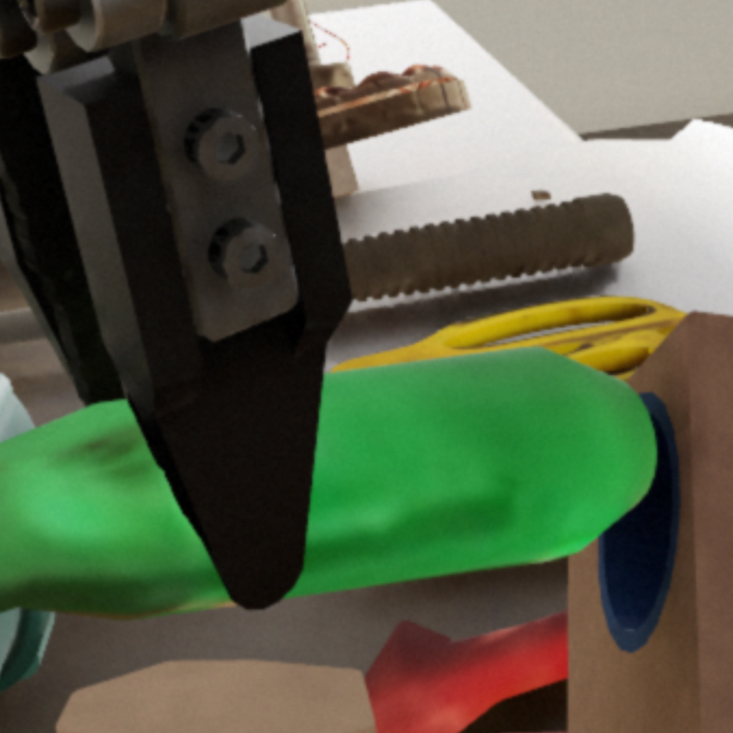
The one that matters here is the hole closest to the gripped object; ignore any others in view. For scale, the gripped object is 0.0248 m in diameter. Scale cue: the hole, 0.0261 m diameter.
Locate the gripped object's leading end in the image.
[613, 441]

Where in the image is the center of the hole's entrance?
[636, 520]

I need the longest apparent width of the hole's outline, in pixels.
218 px

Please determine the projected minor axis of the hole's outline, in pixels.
67 px

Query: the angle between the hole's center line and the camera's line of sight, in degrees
72.3°

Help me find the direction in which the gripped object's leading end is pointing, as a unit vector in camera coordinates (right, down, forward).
[0.87, -0.04, 0.48]

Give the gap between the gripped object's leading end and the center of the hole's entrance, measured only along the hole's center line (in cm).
0.43 cm

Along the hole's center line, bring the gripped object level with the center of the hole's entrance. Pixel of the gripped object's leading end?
[647, 445]

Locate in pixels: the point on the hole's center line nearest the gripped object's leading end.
[601, 515]

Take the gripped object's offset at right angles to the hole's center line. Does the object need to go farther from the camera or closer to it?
Farther from the camera, by 2.1 mm.

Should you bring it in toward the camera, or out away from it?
Out away from it

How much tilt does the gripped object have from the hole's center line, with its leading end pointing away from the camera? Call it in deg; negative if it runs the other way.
22.4

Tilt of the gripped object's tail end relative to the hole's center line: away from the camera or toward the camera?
toward

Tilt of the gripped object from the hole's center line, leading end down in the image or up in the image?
up

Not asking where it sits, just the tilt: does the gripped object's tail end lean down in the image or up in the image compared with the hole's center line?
down
